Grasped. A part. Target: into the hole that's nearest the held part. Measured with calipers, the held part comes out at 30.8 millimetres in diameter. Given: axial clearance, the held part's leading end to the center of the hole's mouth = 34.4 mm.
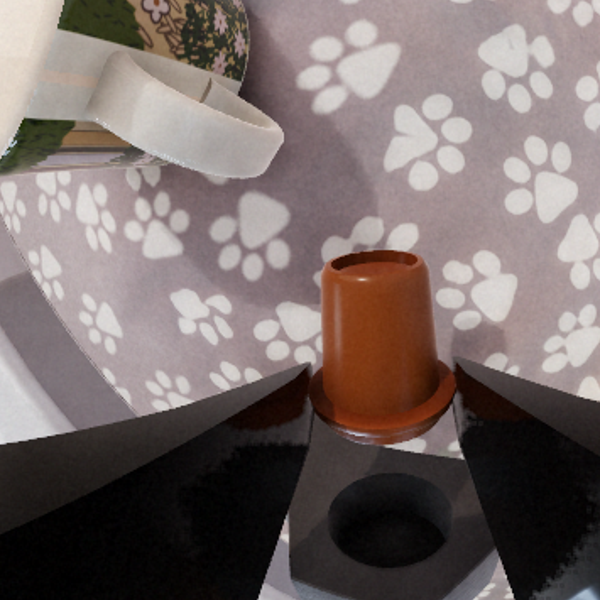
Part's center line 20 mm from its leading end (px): (377, 323)
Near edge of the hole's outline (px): (392, 567)
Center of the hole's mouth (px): (390, 516)
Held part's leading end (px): (383, 406)
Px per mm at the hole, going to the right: 3.9
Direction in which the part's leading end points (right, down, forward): [0.06, 0.97, 0.22]
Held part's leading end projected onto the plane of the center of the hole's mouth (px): (387, 501)
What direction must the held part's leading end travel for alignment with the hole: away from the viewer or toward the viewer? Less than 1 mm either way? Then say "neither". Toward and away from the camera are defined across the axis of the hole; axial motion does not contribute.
Toward
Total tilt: 1 deg
